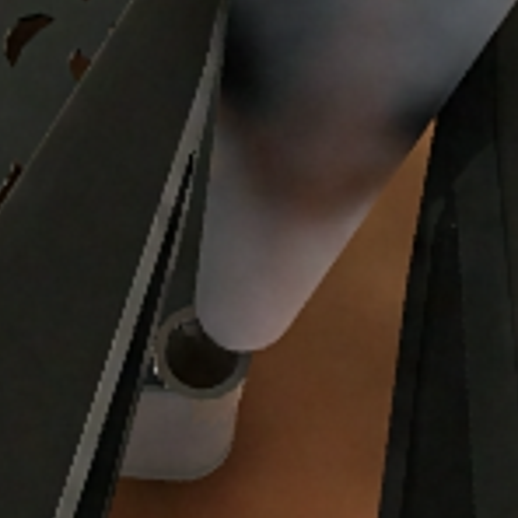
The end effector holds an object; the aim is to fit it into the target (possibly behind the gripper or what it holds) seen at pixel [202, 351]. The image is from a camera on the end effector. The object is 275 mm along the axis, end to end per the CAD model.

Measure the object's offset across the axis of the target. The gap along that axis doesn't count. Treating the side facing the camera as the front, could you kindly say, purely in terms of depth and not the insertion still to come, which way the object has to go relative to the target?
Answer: Toward the front
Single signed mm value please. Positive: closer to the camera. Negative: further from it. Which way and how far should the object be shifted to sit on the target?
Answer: 6.7
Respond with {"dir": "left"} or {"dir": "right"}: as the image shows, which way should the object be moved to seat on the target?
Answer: {"dir": "left"}
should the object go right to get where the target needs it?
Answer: no
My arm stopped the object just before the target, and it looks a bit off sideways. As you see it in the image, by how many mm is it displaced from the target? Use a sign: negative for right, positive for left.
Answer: -4.5 mm
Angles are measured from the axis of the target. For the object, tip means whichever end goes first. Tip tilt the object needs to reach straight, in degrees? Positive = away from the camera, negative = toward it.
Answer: -11°
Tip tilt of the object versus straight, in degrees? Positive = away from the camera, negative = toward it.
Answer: +11°
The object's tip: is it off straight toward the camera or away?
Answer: Away, by 11°.
